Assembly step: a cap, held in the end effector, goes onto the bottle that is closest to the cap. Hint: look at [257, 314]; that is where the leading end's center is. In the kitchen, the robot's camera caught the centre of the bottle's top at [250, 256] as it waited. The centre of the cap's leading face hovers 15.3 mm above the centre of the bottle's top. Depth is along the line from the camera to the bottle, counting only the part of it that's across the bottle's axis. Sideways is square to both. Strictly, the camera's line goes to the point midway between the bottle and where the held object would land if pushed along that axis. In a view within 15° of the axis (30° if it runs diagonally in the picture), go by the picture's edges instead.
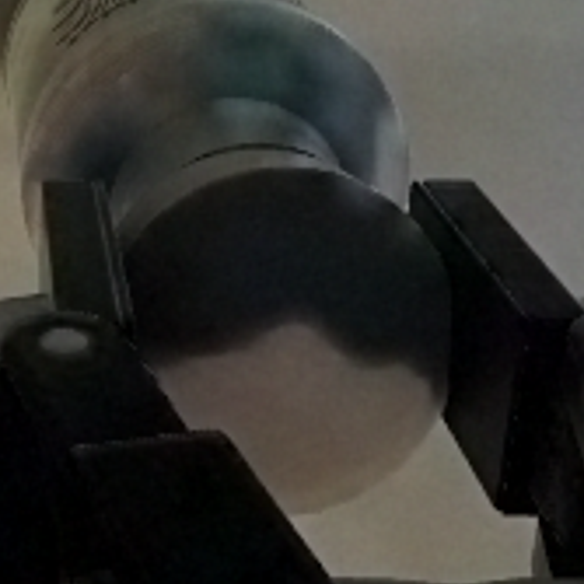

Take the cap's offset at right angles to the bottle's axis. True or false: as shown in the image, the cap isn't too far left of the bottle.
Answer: False
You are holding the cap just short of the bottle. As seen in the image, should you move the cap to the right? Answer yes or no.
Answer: Yes
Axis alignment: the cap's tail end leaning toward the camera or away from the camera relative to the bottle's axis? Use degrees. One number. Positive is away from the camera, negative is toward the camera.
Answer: -10.9
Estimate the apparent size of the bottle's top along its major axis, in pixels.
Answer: 244 px
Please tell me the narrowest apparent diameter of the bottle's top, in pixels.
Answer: 216 px
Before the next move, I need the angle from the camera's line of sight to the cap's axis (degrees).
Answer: 18.7 degrees
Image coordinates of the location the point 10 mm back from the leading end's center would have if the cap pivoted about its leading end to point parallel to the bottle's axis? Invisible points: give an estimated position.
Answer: [276, 355]
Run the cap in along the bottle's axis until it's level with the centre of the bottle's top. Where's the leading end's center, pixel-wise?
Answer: [231, 260]
